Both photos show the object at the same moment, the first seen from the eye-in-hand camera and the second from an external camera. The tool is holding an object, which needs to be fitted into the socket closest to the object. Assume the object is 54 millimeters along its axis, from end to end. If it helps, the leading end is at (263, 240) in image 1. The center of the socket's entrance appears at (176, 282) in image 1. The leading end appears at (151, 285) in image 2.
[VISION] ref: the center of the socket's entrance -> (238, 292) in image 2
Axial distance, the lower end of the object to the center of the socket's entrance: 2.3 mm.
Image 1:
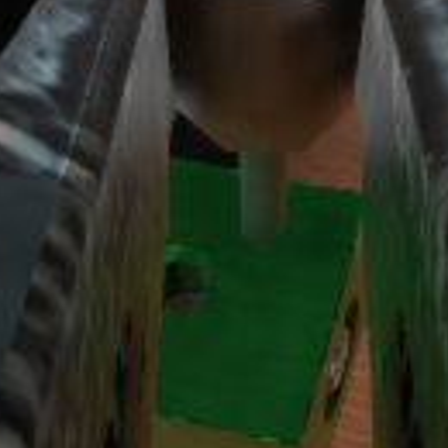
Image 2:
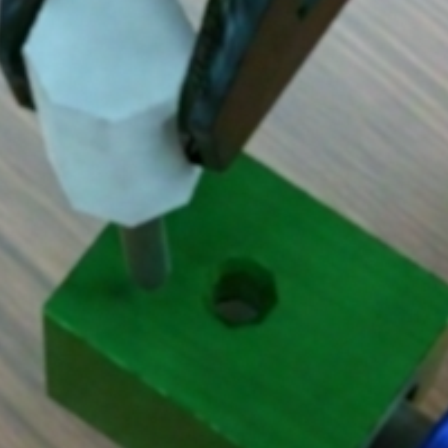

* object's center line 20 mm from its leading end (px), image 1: (264, 147)
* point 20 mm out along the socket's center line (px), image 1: (145, 199)
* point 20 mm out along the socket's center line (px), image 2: (249, 217)
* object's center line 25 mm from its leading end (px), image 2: (134, 185)
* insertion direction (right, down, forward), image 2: [0.00, 0.38, 0.93]
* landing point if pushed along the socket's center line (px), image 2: (150, 293)
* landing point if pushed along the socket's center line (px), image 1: (265, 249)
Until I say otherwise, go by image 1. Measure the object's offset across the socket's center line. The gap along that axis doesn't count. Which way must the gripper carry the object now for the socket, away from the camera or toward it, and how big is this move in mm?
Toward the camera, 1.0 mm.
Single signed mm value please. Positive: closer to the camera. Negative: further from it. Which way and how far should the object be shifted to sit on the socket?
1.0
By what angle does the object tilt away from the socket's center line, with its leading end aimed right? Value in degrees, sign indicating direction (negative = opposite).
-5
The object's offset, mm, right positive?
9.3 mm
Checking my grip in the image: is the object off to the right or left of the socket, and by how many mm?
Right, 9.3 mm
